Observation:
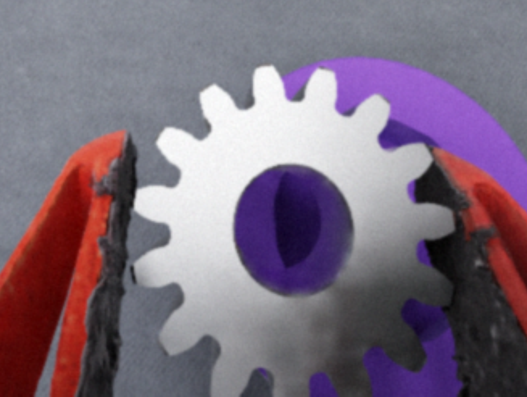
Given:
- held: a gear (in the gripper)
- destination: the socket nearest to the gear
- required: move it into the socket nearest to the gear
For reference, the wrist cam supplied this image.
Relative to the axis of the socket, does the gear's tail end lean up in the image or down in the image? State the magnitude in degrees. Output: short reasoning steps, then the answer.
Leading end at [275, 218]
20 mm back along its center line: [288, 225]
If it were straight, that would be at [285, 195]
The difference has a component of 29.5 px down in the image
At about 7.86 px/mm, that's 29.5 / 7.86 = 3.8 mm
Its tail end leans asin(3.8 / 20) = 11° that way, so its leading end points up in the image
=> 11° down
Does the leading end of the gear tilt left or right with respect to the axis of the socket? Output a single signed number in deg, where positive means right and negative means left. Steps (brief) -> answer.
Leading end at [275, 218]
20 mm back along its center line: [288, 225]
If it were straight, that would be at [285, 195]
The difference has a component of 1.2 px right
At about 7.25 px/mm, that's 1.2 / 7.25 = 0.2 mm
Its tail end leans asin(0.2 / 20) = 1° that way, so its leading end points left
=> -1
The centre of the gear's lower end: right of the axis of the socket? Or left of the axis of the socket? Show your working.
Leading end at [275, 218], socket at [378, 221]
Gap along the axis ≈ 26.3 mm
Pushed straight in, it lands at [266, 238]
Its miss has a component of 113.9 px left
Scale that way ≈ 4.93 px/mm
Offset = 113.9 / 4.93 = 23.1 mm
=> left
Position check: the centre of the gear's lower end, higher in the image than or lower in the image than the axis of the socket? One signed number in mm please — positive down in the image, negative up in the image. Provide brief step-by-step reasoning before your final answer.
Leading end at [275, 218], socket at [378, 221]
Gap along the axis ≈ 26.3 mm
Pushed straight in, it lands at [266, 238]
Its miss has a component of 17.7 px down in the image
Scale that way ≈ 5.44 px/mm
Offset = 17.7 / 5.44 = 3.3 mm
=> 3.3
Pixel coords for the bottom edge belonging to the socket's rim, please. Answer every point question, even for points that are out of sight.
[395, 348]
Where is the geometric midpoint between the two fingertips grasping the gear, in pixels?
[280, 178]
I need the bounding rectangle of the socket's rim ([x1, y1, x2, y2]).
[273, 116, 485, 345]
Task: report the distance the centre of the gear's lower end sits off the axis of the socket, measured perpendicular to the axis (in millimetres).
23.3
